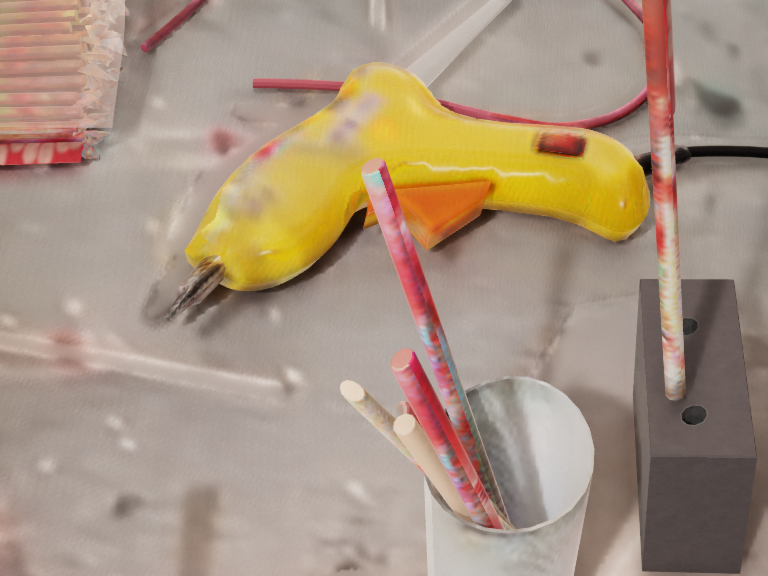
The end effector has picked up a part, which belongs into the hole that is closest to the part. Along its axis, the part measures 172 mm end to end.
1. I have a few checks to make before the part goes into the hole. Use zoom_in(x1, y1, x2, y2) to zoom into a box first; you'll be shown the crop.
zoom_in(550, 290, 730, 470)
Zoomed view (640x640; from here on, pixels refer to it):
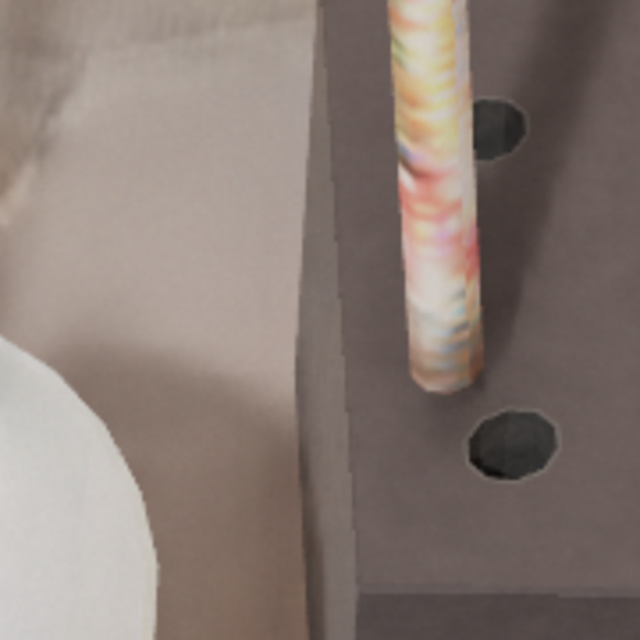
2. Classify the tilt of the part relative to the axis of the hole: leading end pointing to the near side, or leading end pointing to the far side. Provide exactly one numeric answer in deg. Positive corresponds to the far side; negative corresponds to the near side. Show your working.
If it were straight, the part would be seen about 44° from end-on
It's seen about 39° from end-on
Its top leans 44 - 39 = 5° to the near side, so its leading end points to the far side
Final answer: +5
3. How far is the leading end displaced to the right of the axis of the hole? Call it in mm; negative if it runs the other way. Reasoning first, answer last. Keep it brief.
Leading end at [446, 369], hole at [512, 445]
Gap along the axis ≈ 2.8 mm
Pushed straight in, it lands at [444, 398]
Its miss has a component of 72.2 px left
Scale that way ≈ 15.64 px/mm
Offset = 72.2 / 15.64 = 4.6 mm
Final answer: -4.6
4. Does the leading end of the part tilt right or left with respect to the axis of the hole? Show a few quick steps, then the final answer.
Leading end at [446, 369]
20 mm back along its center line: [436, 168]
If it were straight, that would be at [466, 150]
The difference has a component of 27.6 px left
At about 16.26 px/mm, that's 27.6 / 16.26 = 1.7 mm
Its top leans asin(1.7 / 20) = 5° that way, so its leading end points right
Final answer: Right
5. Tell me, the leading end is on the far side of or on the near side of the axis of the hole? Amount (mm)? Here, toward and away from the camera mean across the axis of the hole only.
Far side, 3.4 mm
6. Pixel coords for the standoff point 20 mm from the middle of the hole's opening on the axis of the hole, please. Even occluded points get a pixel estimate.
[534, 227]
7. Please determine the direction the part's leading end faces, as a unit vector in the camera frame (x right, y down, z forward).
[0.17, 0.68, 0.71]
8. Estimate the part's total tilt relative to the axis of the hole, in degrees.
7°
